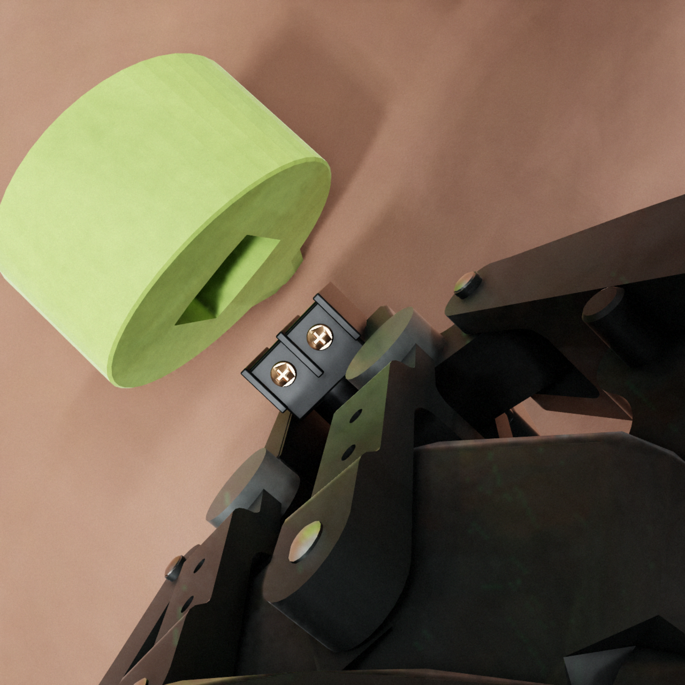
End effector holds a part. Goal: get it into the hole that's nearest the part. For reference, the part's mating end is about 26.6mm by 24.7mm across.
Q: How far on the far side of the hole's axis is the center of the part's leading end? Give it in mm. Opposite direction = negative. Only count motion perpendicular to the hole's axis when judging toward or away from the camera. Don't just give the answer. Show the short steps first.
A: Leading end at (287, 324), hole at (230, 280)
Gap along the axis ≈ 19.5 mm
Pushed straight in, it lands at (230, 271)
Its miss has a component of 6.0 px nearer to the camera
Scale that way ≈ 1.15 px/mm
Offset = 6.0 / 1.15 = 5.2 mm
So: -5.2
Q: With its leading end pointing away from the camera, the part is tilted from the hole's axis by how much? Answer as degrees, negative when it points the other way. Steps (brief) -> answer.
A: If it were straight, the part would be seen about 80° from end-on
It's seen about 90° from end-on
Its rear end leans 90 - 80 = 10° further from the camera, so its leading end points nearer to the camera
So: -10
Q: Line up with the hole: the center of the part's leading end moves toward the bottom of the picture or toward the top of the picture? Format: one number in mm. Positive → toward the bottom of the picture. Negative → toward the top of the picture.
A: +1.7
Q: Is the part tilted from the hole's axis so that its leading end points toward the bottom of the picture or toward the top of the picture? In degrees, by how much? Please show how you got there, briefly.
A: Leading end at (287, 324)
20 mm back along its center line: (345, 380)
If it were straight, that would be at (346, 380)
The difference has a component of 1.0 px toward the bottom of the picture
At about 4.08 px/mm, that's 1.0 / 4.08 = 0.2 mm
Its rear end leans asin(0.2 / 20) = 1° that way, so its leading end points toward the top of the picture
So: Up, 1 deg
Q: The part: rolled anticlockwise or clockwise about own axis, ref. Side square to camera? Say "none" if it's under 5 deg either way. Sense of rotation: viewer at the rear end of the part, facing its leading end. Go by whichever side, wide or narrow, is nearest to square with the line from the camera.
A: Anticlockwise
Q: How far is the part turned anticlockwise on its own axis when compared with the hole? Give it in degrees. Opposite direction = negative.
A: 0
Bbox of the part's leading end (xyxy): [239, 280, 330, 373]
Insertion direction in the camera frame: [-0.73, -0.68, 0.08]
